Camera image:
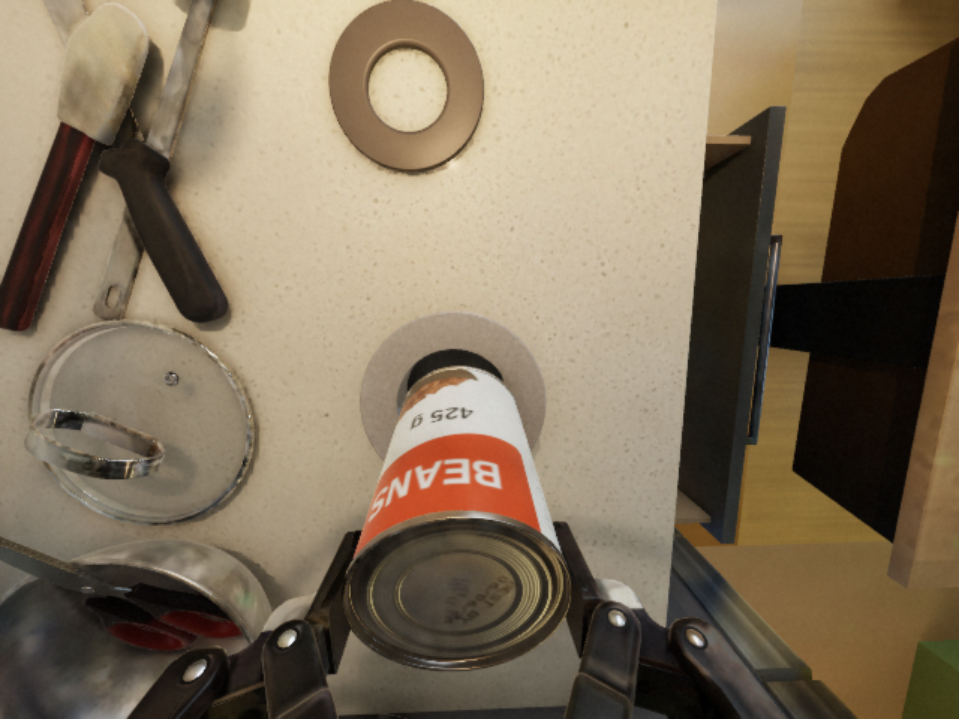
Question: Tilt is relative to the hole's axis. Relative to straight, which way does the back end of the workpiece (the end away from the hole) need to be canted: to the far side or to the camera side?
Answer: Camera side

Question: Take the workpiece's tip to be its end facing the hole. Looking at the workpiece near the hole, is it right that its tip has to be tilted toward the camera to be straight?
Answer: No

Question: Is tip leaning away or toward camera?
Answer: toward

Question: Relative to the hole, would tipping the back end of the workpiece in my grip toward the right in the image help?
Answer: No

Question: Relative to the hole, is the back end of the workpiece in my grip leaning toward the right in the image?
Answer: Yes

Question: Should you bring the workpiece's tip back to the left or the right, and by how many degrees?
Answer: The right, 2°

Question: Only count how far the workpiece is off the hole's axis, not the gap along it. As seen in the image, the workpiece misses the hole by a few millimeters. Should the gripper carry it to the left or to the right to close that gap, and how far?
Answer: To the left, 5 mm

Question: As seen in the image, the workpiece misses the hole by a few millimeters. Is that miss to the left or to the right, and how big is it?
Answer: To the right, 5 mm

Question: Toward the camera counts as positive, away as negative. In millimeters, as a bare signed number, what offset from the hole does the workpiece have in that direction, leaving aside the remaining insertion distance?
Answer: -6

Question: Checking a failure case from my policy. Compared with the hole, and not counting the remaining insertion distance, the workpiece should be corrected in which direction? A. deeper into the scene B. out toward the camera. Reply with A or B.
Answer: B
